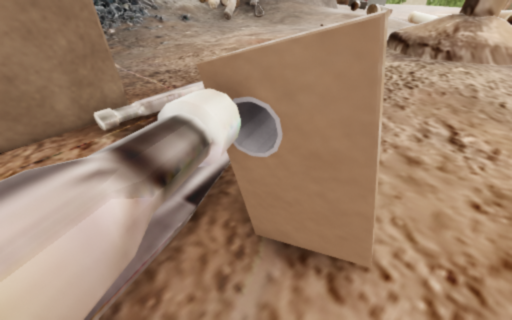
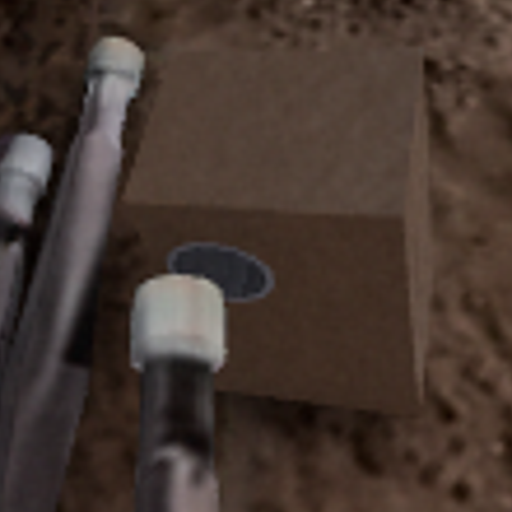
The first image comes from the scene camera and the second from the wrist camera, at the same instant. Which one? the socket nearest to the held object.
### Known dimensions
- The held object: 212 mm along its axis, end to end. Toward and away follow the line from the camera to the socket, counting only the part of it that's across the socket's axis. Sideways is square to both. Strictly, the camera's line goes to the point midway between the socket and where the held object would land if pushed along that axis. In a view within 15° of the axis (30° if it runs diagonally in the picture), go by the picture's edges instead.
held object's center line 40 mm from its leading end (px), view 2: x=176, y=466
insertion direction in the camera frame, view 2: [0.26, -0.79, 0.55]
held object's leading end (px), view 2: x=178, y=294

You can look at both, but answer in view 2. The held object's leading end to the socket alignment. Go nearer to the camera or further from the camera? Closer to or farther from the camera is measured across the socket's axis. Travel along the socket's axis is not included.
further

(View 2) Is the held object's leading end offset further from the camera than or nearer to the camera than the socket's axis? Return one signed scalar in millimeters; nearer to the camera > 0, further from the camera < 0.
7.9
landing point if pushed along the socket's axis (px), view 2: x=191, y=248
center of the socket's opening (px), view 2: x=219, y=273
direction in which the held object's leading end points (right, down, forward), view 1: [0.26, -0.49, 0.83]

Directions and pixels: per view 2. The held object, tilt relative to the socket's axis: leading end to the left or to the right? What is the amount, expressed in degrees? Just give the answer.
left, 12°

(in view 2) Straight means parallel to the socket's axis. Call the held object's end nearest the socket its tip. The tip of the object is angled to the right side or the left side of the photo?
It is angled to the left side.
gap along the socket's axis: 12.4 mm
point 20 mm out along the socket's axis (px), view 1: x=221, y=155

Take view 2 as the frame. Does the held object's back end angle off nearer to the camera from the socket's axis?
yes

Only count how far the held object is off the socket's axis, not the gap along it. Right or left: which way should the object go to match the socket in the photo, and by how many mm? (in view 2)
Right, 7.9 mm

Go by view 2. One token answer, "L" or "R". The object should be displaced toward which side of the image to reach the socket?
R
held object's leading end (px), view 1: x=214, y=117
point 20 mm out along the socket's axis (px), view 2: x=200, y=348
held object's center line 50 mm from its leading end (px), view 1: x=60, y=234
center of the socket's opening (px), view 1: x=251, y=129
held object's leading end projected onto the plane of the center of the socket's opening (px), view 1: x=234, y=105

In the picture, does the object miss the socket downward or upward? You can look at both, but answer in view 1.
It misses upward in the picture.

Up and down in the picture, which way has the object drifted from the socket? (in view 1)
Up
